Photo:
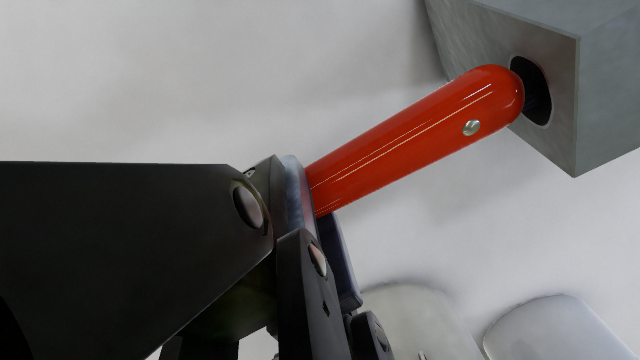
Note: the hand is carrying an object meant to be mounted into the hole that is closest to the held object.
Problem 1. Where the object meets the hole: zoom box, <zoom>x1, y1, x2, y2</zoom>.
<zoom>280, 0, 640, 360</zoom>
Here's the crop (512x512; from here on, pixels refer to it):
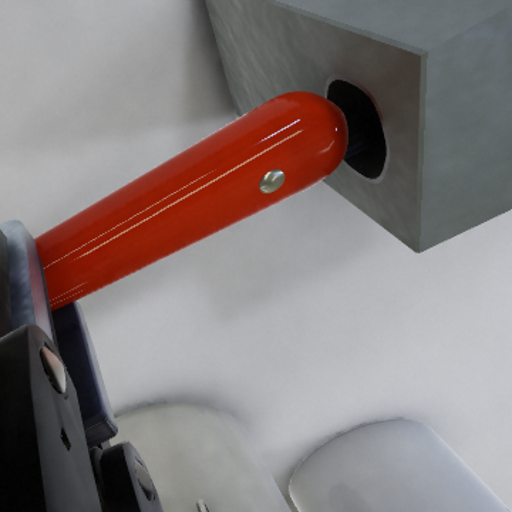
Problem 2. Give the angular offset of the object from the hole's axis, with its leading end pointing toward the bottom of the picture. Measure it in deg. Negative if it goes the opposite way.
1
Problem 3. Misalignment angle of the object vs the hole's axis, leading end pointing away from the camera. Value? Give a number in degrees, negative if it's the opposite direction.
0
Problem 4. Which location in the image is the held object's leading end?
(339, 119)
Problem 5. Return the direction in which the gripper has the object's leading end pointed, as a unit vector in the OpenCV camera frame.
[0.87, -0.46, -0.18]
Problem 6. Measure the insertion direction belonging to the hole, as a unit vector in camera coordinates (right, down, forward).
[0.86, -0.47, -0.17]
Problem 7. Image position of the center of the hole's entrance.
(354, 131)
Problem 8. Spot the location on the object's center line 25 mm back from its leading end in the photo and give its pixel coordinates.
(210, 186)
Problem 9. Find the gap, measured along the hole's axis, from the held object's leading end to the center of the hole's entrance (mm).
1.1
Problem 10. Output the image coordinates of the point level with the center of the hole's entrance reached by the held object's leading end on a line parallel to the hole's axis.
(345, 115)
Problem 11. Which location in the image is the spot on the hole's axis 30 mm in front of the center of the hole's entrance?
(200, 213)
